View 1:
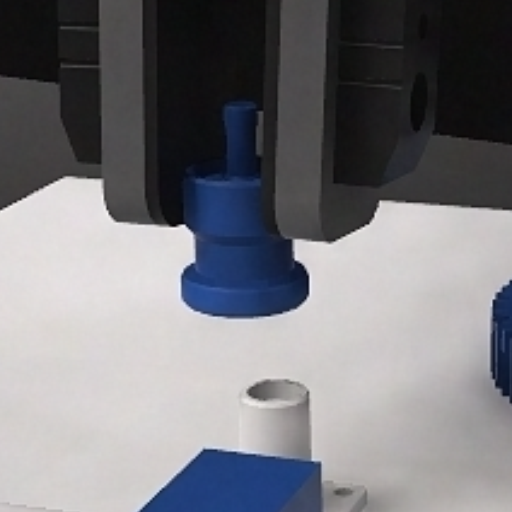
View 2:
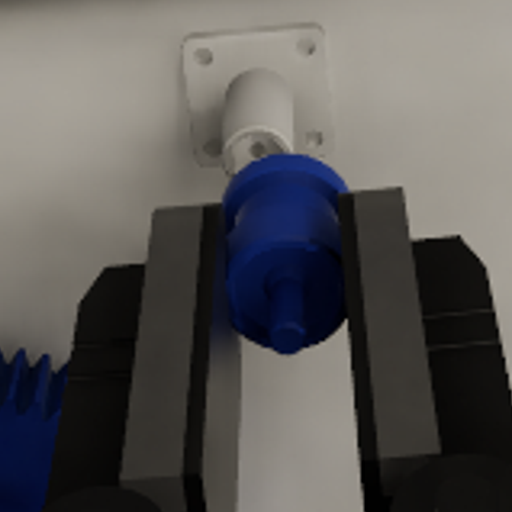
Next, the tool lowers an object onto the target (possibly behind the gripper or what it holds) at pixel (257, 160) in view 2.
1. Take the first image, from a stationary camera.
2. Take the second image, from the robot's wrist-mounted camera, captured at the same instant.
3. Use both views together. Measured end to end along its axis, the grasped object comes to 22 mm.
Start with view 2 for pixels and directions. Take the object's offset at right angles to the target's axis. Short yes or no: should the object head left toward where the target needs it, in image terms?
Yes
